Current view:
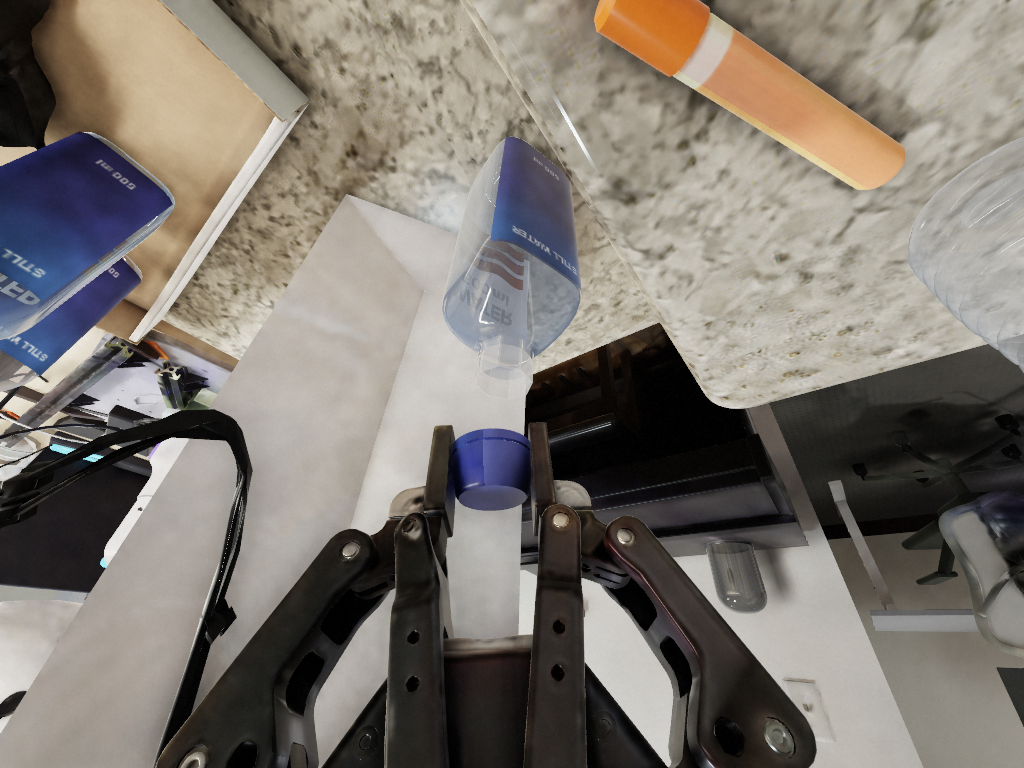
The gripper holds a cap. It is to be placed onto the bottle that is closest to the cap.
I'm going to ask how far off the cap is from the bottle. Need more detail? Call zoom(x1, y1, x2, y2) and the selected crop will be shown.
zoom(370, 330, 570, 530)
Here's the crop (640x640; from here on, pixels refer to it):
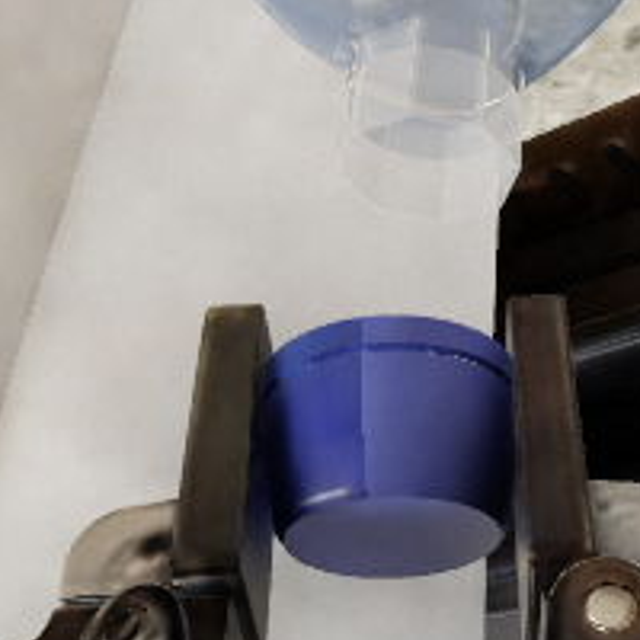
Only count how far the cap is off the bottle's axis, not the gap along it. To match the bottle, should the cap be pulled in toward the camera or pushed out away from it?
Pulled in
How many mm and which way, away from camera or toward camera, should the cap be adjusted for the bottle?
4 mm toward the camera.
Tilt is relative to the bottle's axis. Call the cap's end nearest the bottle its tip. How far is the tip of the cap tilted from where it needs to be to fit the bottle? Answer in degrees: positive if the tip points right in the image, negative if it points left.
-6°
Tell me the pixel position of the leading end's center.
(390, 373)
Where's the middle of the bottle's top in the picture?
(425, 171)
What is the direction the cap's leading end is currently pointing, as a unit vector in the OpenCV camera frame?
[-0.05, -0.79, 0.61]
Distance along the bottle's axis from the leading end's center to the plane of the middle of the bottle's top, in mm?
29 mm
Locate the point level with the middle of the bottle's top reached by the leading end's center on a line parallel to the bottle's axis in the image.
(410, 188)
